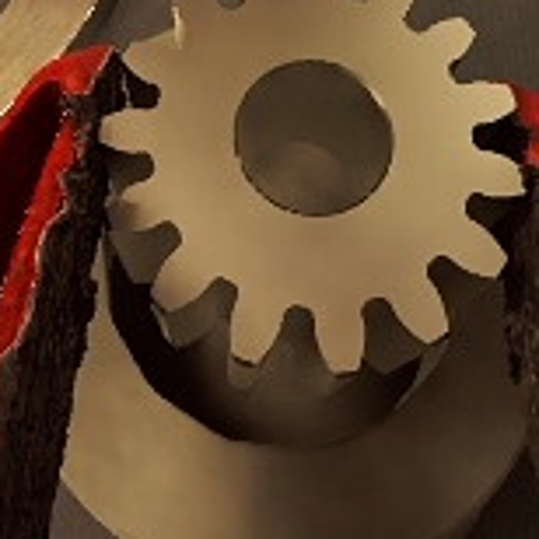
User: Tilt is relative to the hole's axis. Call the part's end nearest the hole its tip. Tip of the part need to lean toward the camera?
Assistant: Yes
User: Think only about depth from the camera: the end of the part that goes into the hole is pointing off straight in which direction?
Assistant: Away from the camera
